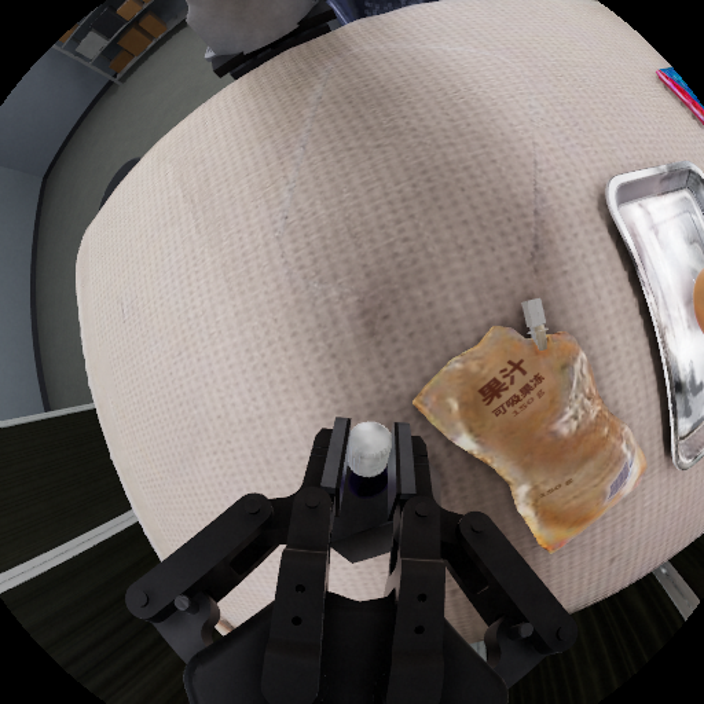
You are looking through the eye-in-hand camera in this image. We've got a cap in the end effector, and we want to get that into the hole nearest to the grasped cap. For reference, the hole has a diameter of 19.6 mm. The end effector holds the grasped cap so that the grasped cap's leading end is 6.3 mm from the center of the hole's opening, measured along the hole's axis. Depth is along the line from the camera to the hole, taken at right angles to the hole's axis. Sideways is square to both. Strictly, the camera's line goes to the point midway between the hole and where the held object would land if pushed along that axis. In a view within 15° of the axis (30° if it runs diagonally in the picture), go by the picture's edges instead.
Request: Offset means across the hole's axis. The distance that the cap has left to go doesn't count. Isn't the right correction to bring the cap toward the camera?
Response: Yes
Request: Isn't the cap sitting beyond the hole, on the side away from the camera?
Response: Yes
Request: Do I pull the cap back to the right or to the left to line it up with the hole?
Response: left
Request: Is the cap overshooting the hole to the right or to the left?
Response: right
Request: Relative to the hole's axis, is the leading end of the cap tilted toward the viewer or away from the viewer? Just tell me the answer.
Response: Away
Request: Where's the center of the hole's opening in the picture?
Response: [369, 478]
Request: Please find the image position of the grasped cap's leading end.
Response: [367, 460]
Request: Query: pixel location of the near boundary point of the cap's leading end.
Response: [375, 476]
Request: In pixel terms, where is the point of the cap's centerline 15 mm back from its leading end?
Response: [369, 444]
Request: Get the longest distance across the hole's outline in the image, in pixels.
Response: 41
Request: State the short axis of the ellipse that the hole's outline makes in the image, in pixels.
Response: 33
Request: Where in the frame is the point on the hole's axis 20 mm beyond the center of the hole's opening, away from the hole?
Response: [355, 455]
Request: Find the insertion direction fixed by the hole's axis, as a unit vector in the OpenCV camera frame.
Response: [0.33, 0.79, 0.51]
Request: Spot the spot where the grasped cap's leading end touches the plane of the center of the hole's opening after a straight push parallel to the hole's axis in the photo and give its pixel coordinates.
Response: [371, 467]
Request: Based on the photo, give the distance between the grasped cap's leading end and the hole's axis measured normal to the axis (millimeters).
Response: 6.8
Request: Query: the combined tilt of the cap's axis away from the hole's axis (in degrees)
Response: 22
